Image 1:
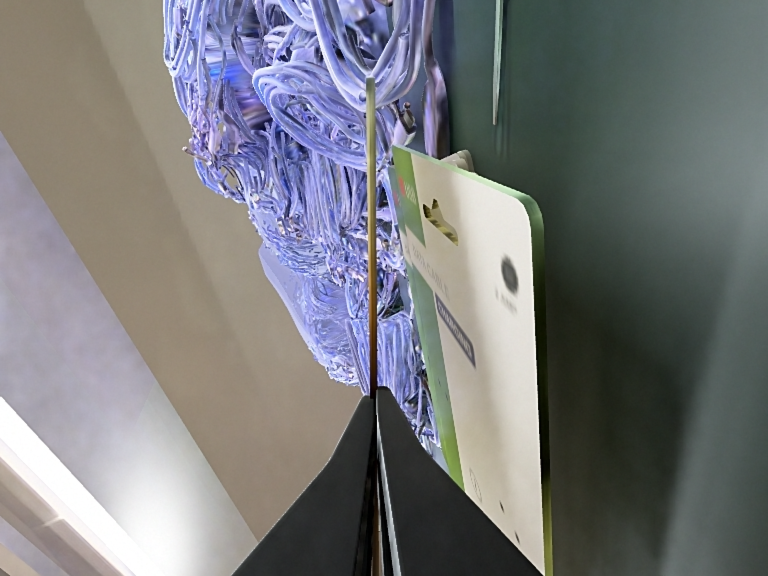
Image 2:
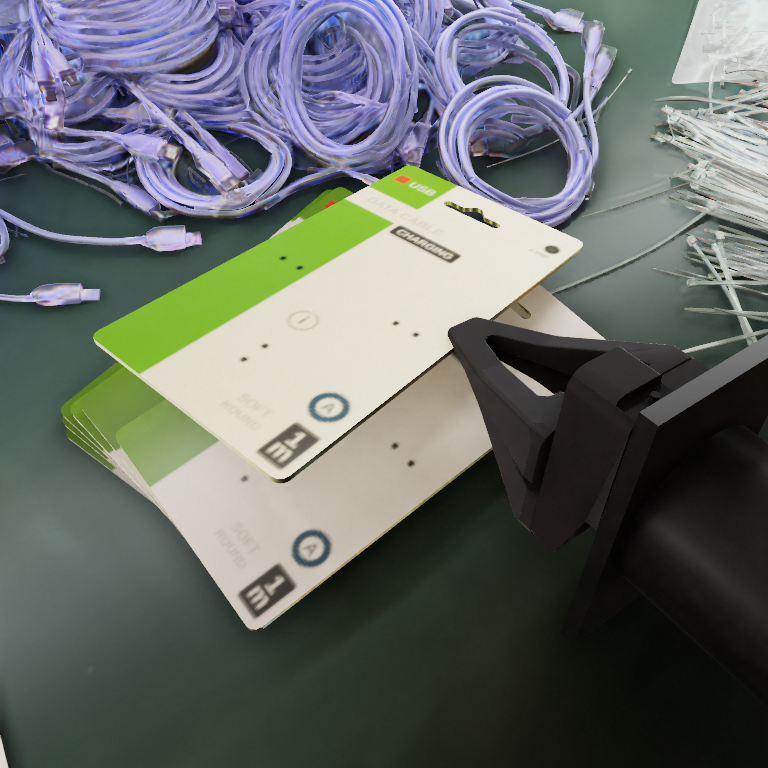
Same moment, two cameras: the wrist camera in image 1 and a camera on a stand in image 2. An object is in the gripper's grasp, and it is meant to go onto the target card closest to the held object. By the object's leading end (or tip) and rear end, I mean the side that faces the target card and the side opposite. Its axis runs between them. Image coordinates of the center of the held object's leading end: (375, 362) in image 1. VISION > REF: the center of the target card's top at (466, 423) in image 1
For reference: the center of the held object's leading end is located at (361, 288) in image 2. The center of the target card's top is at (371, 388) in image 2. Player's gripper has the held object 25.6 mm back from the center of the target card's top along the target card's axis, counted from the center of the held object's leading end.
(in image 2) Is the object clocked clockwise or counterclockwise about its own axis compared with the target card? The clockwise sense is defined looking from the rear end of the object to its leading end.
counterclockwise
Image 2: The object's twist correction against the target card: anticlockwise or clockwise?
The twist correction is clockwise.
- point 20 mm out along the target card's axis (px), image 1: (412, 439)
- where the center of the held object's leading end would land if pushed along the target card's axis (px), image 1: (437, 345)
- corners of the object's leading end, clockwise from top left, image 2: (86, 340), (408, 168), (588, 245), (281, 487)
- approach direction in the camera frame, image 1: [0.96, -0.25, 0.09]
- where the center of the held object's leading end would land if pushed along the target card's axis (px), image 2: (364, 327)
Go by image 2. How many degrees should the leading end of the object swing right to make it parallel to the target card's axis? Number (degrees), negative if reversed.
4
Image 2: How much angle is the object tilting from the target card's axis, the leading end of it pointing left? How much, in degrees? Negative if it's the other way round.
4
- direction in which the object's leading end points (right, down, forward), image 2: [-0.04, 0.73, 0.68]
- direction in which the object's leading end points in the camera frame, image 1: [1.00, -0.01, 0.03]
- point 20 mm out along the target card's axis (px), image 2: (369, 360)
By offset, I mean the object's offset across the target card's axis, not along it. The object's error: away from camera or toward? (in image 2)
Away from the camera.
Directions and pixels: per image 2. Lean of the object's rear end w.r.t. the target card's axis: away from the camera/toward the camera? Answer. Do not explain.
away
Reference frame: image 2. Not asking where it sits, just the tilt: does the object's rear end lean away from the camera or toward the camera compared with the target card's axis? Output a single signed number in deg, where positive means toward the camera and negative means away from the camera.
-13
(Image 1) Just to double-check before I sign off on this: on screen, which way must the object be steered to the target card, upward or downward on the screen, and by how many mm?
Downward, 30.1 mm
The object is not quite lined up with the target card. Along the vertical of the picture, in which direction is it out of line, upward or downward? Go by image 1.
Upward
